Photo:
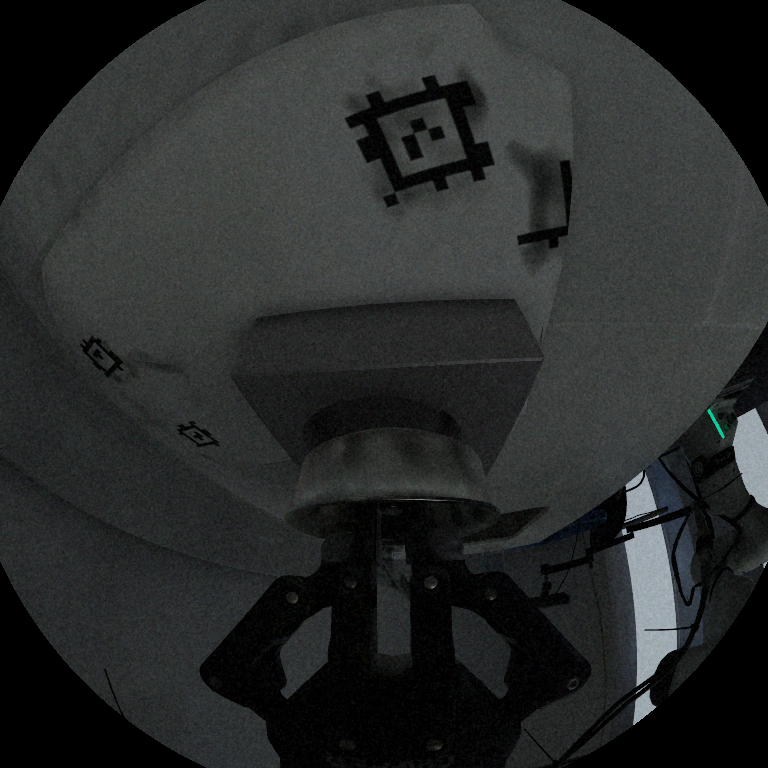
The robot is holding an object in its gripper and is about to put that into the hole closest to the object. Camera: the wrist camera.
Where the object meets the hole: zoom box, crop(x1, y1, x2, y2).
crop(240, 250, 570, 580)
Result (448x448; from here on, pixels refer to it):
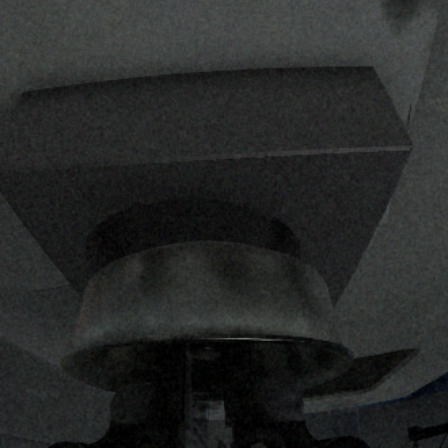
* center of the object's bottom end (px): (205, 284)
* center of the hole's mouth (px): (192, 264)
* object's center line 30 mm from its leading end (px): (206, 381)
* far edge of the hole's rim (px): (193, 304)
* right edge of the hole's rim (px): (298, 262)
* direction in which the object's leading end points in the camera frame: [0.00, -0.76, 0.65]
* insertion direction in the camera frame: [0.01, -0.77, 0.64]
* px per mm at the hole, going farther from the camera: 1.3
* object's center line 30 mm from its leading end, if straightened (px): (206, 381)
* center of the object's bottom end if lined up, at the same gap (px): (192, 300)
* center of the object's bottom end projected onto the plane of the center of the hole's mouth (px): (205, 246)

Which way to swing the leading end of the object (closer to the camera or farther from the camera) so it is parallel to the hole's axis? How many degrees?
closer, 1°

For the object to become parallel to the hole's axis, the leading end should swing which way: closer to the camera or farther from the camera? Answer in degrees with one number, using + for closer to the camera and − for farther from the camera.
1

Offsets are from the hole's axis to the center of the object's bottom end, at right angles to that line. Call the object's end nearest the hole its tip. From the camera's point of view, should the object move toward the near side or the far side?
Toward the far side.

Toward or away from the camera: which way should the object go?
Away from the camera

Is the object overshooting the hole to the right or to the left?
right
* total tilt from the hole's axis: 1°
